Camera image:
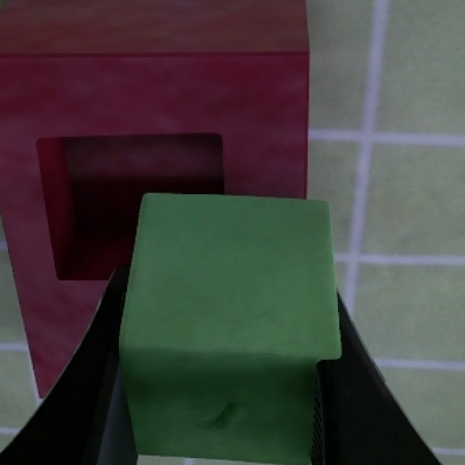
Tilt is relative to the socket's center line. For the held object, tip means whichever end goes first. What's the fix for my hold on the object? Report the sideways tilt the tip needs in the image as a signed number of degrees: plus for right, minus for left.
3°
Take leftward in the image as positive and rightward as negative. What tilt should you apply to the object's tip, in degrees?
-3°
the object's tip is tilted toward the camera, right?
yes
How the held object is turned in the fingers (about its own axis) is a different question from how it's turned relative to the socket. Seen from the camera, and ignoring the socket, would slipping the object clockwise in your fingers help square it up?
No
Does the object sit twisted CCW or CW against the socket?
It sits twisted 6° CW.
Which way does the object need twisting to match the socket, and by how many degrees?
Counterclockwise, 6°
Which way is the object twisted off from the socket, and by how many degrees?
Clockwise, 6°
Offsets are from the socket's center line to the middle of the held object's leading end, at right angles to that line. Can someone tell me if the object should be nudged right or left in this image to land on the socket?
It should be nudged left.
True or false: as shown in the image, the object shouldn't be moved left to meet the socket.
False
